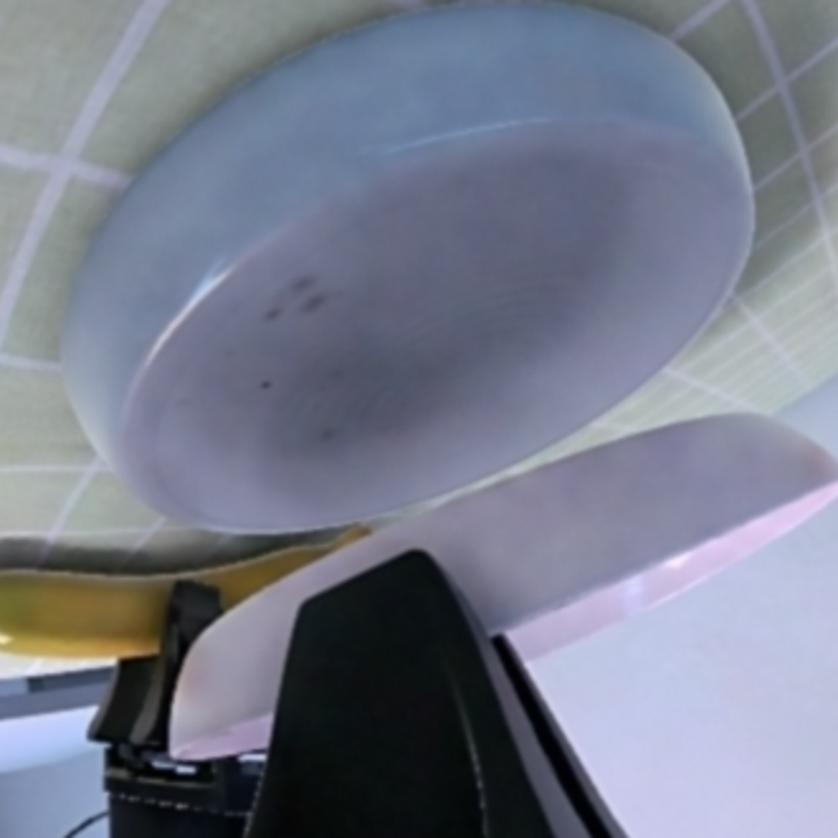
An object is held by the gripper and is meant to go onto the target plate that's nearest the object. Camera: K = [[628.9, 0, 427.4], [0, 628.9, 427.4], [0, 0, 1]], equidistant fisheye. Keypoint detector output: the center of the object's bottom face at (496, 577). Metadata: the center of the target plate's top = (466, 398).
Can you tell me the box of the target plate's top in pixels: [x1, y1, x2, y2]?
[122, 131, 755, 536]

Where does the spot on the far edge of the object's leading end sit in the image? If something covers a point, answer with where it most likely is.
(516, 607)

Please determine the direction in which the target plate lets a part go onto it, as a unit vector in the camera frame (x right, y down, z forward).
[-0.37, -0.86, 0.36]

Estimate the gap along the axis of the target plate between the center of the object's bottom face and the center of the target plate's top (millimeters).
40.3

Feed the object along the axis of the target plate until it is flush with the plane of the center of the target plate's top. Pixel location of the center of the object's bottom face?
(440, 448)

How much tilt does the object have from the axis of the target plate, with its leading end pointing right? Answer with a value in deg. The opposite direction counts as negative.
1

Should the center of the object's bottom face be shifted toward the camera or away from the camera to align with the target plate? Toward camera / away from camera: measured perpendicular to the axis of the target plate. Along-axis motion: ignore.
toward

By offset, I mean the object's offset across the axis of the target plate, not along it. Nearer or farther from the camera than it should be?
farther

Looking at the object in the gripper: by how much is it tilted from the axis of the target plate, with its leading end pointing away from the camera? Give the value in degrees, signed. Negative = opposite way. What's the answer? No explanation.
4

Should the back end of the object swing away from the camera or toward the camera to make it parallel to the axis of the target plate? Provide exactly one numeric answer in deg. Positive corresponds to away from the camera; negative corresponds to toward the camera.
4

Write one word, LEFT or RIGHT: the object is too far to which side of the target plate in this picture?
LEFT

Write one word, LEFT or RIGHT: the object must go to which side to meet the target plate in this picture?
RIGHT
